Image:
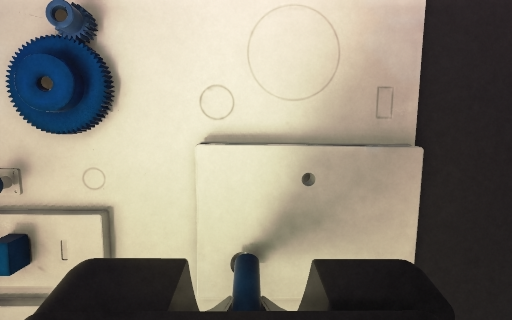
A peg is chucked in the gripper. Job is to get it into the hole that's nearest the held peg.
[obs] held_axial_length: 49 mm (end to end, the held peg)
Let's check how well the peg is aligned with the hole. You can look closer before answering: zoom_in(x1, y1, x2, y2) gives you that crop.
zoom_in(160, 200, 280, 320)
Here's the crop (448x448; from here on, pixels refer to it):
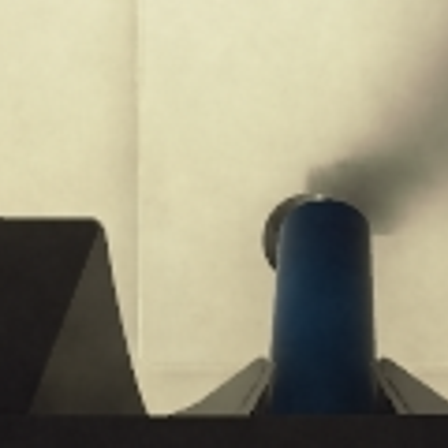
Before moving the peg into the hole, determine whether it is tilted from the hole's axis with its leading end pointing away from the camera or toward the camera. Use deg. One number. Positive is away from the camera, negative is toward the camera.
-14
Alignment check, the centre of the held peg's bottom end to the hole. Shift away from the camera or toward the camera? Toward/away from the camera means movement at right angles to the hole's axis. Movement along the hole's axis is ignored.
Away
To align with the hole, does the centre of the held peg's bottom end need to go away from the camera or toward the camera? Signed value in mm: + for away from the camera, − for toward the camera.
3.8
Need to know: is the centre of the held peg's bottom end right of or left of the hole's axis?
Right
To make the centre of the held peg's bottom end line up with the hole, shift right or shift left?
Left
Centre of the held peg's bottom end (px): (325, 233)
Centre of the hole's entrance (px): (305, 239)
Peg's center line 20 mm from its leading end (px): (323, 323)
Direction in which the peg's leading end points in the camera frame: [-0.02, -0.33, 0.94]
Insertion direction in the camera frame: [-0.04, -0.10, 0.99]
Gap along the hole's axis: 5.3 mm
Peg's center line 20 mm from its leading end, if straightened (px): (325, 296)
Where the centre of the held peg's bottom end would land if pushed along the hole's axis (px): (325, 219)
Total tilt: 14 degrees
